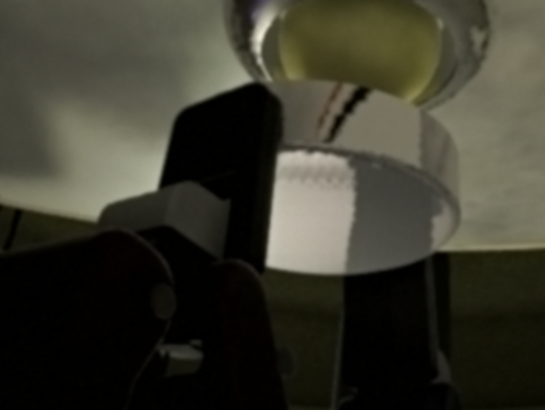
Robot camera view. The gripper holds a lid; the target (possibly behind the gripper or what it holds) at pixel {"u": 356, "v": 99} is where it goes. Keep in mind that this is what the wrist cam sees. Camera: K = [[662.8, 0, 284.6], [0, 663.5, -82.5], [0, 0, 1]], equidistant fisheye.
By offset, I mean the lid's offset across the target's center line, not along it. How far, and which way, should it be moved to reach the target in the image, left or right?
8 mm right
